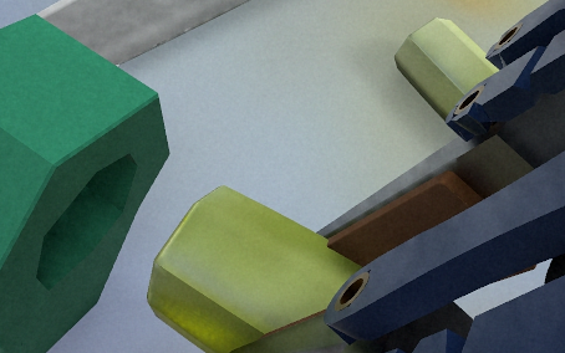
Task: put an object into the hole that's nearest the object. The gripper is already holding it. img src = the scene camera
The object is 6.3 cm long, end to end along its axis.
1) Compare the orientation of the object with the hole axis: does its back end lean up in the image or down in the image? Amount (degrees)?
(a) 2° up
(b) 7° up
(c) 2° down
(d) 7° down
a
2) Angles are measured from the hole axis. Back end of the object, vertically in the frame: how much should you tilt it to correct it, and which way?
2°, down
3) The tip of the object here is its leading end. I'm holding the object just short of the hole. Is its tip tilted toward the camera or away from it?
Away from the camera.
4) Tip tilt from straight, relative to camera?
6° away from the camera.
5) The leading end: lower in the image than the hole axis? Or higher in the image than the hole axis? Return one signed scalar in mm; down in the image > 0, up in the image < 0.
-7.6
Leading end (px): (186, 245)
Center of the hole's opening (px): (89, 220)
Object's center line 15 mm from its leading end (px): (244, 282)
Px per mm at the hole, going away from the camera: 1.5
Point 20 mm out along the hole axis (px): (161, 271)
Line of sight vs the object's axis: 73°
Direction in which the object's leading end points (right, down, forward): [-0.83, -0.47, 0.31]
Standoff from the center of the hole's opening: 21.5 mm
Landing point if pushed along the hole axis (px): (108, 191)
